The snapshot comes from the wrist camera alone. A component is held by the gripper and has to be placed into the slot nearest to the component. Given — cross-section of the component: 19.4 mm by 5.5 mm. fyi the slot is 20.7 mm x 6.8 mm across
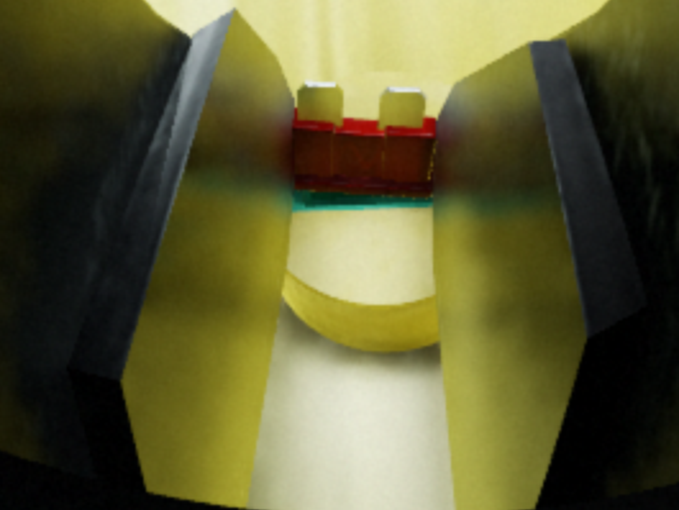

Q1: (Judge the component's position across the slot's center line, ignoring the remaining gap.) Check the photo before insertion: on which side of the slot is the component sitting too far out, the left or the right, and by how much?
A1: The left, 3.2 mm
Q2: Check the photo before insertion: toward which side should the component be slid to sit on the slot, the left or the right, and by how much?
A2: The right, 3.2 mm
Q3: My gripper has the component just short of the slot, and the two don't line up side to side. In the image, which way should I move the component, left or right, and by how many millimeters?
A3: Right, 3.2 mm
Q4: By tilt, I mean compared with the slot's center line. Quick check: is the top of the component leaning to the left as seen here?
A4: No.
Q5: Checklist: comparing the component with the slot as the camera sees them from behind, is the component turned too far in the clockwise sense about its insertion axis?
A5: Yes
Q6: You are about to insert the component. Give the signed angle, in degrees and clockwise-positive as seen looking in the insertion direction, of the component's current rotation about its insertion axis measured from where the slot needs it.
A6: +3.8°
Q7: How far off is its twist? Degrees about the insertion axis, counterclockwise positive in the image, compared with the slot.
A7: -3.8
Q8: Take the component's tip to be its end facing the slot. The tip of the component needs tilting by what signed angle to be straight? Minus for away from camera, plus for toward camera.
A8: -2.5°
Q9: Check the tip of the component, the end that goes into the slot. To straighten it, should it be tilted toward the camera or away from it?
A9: Away from it
